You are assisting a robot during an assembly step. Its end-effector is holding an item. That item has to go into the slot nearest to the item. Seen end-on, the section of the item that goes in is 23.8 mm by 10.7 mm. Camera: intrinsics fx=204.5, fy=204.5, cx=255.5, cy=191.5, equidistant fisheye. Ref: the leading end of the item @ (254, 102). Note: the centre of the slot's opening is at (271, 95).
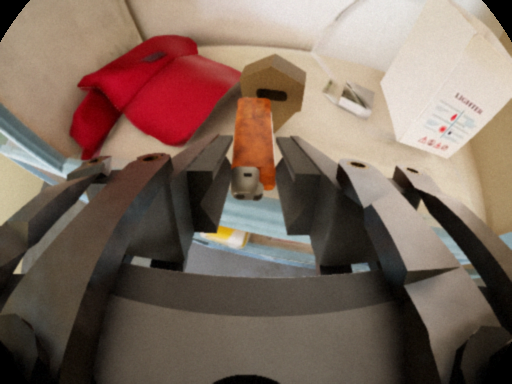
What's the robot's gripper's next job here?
Swing the item's tail end 10.5° to the left and 10.5° away from the viewer, pivoting on its leading end. Turn it 5.1° anticlockwise, as seen from its tail end. Move the item 11.0 mm to the right and 1.9 mm away from the viewer. Then push it straight in.
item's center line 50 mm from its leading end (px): (253, 154)
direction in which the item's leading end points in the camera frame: [0.00, -0.88, 0.48]
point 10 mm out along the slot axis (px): (269, 103)
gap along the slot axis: 15.8 mm
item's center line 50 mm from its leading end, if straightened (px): (236, 160)
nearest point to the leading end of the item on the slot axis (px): (268, 108)
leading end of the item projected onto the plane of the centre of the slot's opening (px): (258, 89)
